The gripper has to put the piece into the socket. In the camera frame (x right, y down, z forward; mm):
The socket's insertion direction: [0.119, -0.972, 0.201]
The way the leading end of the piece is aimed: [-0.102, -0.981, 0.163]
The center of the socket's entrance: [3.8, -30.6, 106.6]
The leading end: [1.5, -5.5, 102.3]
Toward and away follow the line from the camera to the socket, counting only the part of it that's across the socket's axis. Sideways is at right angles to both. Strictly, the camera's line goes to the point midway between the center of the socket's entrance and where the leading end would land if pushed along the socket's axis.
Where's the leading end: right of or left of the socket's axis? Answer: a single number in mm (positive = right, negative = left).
0.8

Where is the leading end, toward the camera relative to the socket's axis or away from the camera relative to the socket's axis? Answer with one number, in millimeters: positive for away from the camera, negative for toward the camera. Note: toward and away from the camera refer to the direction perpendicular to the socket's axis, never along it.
0.8

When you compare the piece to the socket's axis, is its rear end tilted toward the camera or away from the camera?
Away

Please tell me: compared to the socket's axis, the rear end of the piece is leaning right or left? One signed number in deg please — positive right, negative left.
13
